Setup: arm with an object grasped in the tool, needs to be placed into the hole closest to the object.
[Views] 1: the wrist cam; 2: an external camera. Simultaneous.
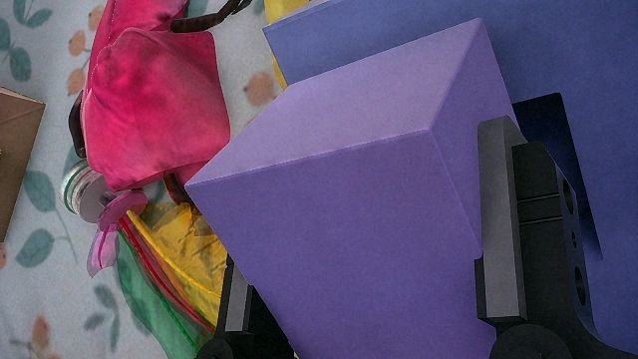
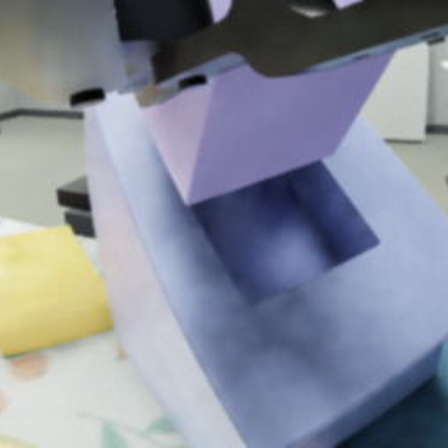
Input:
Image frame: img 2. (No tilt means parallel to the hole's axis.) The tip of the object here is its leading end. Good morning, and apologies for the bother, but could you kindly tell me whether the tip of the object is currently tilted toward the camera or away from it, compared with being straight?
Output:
Away
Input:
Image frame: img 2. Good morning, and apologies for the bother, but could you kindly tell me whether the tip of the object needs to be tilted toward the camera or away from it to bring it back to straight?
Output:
Toward
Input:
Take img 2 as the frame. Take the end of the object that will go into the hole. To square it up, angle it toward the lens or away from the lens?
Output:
Toward the lens
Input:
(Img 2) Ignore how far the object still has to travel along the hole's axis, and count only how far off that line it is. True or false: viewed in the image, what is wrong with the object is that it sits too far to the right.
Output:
False
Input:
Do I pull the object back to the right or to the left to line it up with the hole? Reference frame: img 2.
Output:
right
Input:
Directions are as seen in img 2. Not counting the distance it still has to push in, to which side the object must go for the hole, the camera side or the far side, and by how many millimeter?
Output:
To the camera side, 14.1 mm.
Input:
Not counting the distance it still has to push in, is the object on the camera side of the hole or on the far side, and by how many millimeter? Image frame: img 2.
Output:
On the far side, 14.1 mm.
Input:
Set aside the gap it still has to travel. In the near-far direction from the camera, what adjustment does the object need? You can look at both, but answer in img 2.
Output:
Move it nearer the camera.
